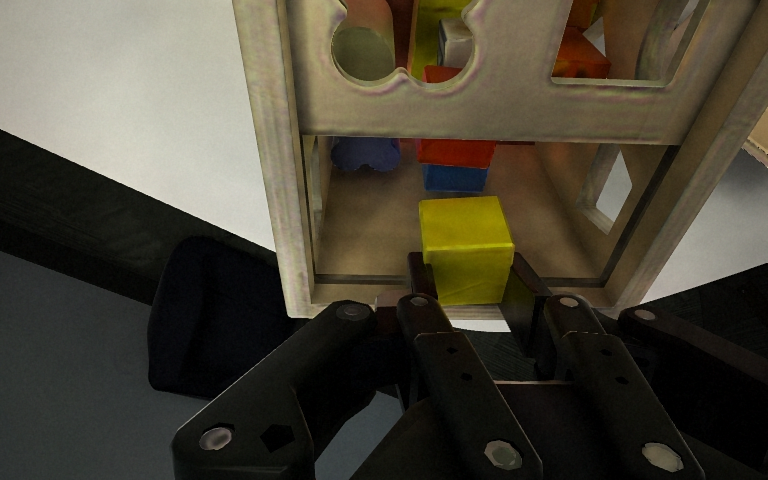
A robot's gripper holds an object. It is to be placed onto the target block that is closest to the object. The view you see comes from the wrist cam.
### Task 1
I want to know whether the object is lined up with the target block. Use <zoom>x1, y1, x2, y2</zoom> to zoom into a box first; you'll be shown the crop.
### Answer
<zoom>290, 70, 530, 310</zoom>
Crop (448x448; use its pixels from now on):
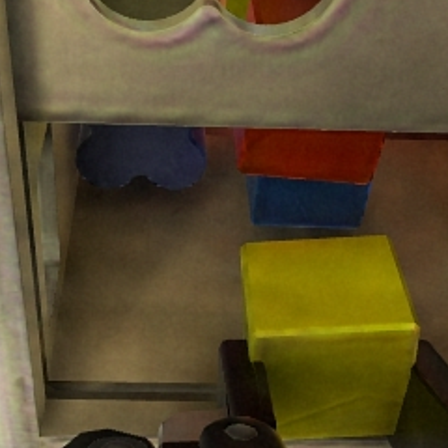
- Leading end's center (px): [312, 293]
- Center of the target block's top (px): [315, 182]
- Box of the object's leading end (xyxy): [239, 232, 391, 348]
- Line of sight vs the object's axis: 41°
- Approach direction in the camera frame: [0.00, -0.67, 0.74]
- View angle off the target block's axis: 34°
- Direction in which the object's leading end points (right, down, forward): [0.00, -0.66, 0.75]
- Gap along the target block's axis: 44.5 mm
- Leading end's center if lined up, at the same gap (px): [342, 296]
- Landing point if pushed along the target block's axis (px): [290, 178]

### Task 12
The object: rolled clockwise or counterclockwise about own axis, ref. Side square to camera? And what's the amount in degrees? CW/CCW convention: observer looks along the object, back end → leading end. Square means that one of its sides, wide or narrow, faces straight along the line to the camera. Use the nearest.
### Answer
Clockwise, 10°

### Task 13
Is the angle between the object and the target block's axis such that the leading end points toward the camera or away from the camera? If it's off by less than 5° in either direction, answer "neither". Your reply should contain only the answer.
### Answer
neither

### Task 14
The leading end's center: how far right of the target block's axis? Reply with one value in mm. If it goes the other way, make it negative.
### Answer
-5.9

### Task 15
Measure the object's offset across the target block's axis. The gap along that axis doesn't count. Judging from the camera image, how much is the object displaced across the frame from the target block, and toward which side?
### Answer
5.9 mm toward the left

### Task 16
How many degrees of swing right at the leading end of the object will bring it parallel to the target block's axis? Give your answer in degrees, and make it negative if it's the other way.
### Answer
0

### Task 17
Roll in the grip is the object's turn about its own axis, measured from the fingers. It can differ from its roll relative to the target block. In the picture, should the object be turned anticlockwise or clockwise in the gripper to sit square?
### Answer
clockwise

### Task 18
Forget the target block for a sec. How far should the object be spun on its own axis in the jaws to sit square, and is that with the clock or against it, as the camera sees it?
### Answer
6 degrees with the clock

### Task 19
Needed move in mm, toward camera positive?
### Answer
-2.7 mm

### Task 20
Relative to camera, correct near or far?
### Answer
Far

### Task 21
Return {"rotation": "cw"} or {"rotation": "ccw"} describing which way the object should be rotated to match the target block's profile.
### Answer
{"rotation": "cw"}

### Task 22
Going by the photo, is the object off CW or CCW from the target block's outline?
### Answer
It's off 7° CCW.
